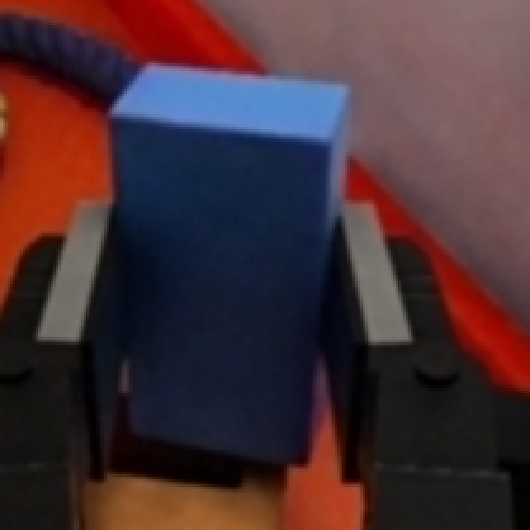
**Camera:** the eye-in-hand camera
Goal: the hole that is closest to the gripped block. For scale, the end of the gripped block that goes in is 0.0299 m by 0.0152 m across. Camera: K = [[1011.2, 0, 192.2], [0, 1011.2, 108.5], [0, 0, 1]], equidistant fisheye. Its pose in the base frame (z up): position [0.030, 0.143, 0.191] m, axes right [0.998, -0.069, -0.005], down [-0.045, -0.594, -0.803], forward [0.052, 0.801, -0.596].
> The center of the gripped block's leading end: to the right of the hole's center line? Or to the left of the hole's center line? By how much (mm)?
12.6 mm right
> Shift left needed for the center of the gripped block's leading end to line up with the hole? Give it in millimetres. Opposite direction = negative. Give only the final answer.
12.6
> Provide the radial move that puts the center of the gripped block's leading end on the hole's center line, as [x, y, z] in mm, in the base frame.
[-12.5, 1.4, 0.0]
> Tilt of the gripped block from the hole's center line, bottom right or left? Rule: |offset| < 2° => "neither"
neither
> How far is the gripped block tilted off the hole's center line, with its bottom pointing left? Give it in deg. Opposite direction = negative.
-1.2
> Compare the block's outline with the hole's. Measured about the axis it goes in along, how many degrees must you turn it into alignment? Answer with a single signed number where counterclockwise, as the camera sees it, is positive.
+7.9 degrees
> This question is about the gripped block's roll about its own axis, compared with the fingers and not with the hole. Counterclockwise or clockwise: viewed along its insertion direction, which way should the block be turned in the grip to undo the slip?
It should be turned counterclockwise in the grip.
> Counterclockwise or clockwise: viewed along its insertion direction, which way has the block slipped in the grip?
It has slipped clockwise in the grip.
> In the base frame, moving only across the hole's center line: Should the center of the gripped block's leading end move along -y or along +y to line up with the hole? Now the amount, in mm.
1.4 mm +y
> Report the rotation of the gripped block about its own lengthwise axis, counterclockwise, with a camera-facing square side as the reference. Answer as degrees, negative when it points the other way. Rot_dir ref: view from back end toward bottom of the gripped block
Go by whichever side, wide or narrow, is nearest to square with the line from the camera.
-15.7
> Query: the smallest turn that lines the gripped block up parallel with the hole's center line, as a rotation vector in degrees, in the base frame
[8, 1, 0]
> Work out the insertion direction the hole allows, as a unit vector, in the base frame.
[0.00, 0.00, -1.00]
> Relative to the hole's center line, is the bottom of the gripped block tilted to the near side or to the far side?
Near side
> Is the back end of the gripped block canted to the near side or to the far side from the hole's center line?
Far side
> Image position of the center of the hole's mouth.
(155, 436)
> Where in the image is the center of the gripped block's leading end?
(230, 422)
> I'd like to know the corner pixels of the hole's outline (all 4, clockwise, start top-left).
(76, 385), (254, 408), (242, 490), (52, 464)
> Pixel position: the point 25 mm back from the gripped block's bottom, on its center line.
(230, 306)
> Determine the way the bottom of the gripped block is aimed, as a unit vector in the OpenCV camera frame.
[0.03, 0.88, 0.47]
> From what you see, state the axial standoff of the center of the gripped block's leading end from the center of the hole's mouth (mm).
4.9
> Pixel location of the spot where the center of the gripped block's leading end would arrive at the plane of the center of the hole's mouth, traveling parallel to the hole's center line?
(230, 439)
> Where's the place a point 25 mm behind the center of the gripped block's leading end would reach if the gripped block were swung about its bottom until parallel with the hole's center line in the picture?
(234, 323)
